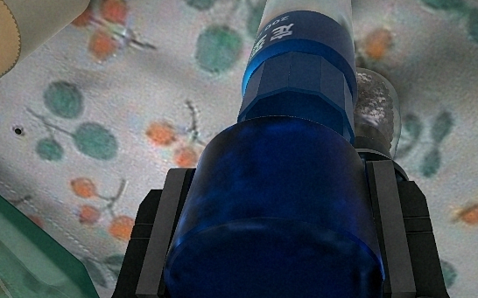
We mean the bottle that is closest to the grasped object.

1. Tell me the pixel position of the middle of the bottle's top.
(293, 140)
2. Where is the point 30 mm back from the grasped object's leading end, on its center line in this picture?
(274, 273)
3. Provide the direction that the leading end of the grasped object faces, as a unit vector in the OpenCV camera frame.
[0.06, -0.63, 0.78]
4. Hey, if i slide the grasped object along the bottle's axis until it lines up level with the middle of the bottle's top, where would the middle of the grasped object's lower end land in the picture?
(289, 113)
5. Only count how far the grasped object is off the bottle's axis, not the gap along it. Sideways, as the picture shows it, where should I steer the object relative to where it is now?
Further right
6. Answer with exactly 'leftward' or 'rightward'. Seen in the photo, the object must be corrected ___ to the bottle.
rightward
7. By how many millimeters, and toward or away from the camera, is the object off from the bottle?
10.4 mm toward the camera.
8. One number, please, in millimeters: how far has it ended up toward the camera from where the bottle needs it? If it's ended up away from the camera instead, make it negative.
+10.4 mm
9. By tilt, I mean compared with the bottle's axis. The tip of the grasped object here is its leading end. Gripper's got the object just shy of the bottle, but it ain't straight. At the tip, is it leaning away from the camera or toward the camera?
Toward
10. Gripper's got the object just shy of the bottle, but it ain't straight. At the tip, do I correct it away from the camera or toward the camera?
Away
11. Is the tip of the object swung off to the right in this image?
No.
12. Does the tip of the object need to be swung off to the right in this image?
Yes.
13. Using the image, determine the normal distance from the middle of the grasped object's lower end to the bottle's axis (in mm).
10.7 mm
